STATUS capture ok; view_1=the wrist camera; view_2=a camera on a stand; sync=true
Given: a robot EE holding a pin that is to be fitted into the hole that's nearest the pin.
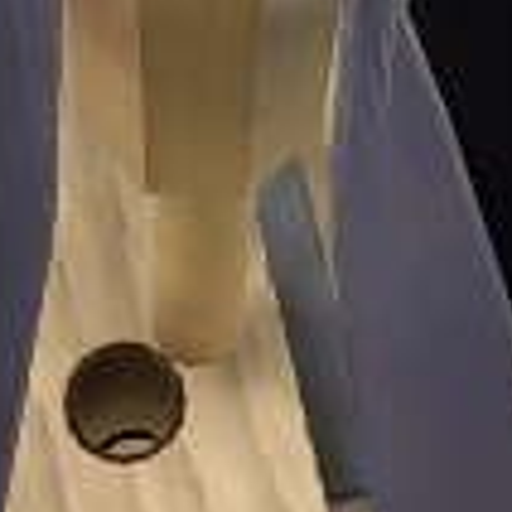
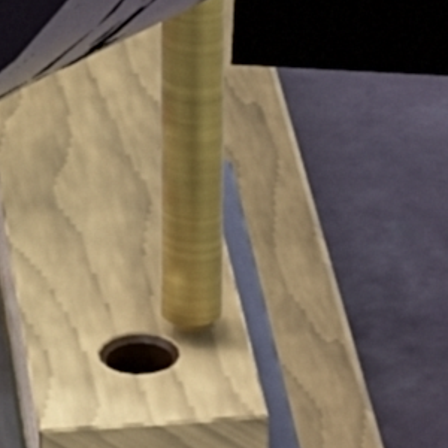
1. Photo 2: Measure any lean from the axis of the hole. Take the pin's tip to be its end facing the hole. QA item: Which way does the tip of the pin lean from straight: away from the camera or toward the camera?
The tip leans 3.3° toward the camera.
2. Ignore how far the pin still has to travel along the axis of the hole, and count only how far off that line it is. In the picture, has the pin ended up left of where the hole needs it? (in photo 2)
No
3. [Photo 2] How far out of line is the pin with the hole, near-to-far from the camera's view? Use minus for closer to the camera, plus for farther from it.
+4.0 mm
